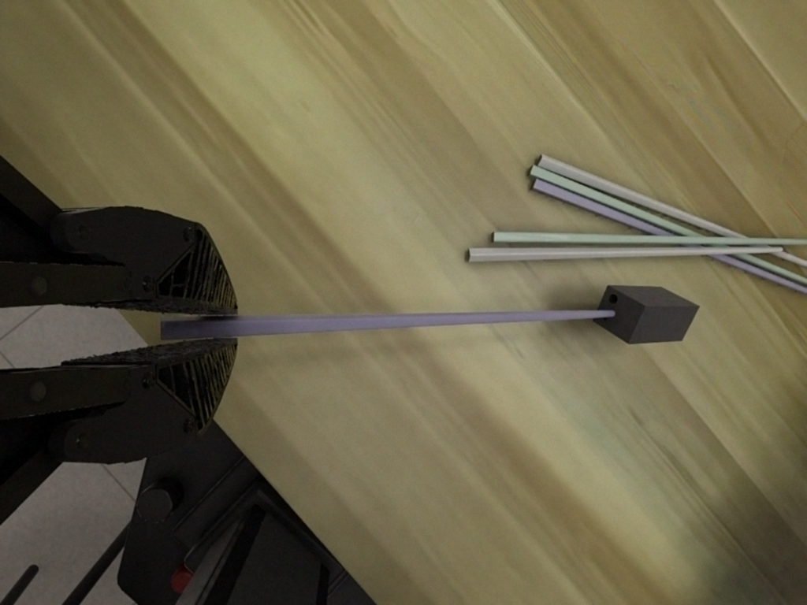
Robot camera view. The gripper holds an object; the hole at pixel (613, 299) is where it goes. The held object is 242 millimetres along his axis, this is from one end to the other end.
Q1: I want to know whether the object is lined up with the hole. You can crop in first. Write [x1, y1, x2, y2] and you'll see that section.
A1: [570, 260, 670, 360]
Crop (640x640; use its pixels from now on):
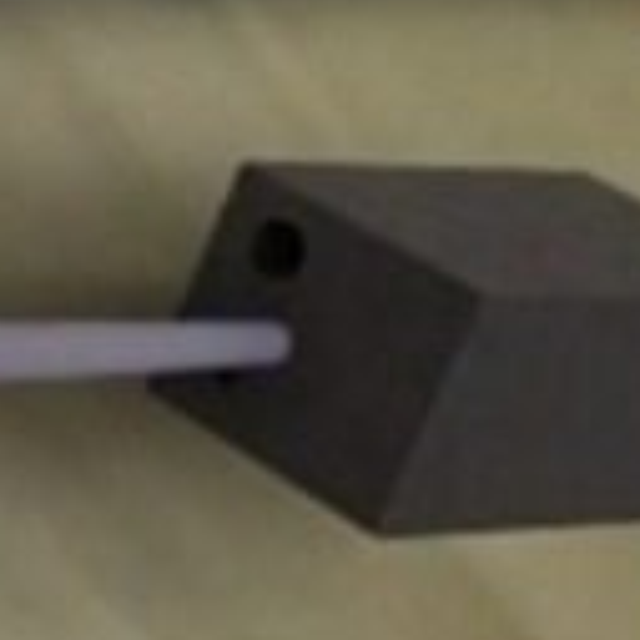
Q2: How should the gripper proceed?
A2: Swing the object's back end 4° nearer to the camera, pivoting on its leading end. Shift the object 9 mm toward the top of the picture. Then slide it straight in.
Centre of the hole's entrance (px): x=277, y=250
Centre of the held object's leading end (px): x=276, y=342
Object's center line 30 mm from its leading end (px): x=39, y=350
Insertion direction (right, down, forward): [0.87, 0.00, 0.49]
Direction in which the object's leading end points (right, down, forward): [0.90, -0.01, 0.44]
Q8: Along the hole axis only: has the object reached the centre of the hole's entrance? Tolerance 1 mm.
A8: Yes
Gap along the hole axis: 0 mm
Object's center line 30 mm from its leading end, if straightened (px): x=55, y=345
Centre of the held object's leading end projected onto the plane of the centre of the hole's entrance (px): x=278, y=342
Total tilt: 4°
